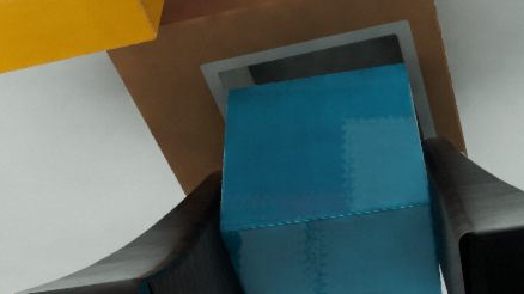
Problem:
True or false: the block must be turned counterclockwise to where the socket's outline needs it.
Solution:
True
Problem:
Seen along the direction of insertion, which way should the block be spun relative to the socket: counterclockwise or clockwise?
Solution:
It should be spun counterclockwise.
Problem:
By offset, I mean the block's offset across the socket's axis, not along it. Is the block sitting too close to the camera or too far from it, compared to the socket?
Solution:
Too far
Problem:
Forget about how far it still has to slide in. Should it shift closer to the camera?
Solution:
Yes
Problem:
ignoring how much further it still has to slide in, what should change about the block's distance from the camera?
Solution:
make it closer
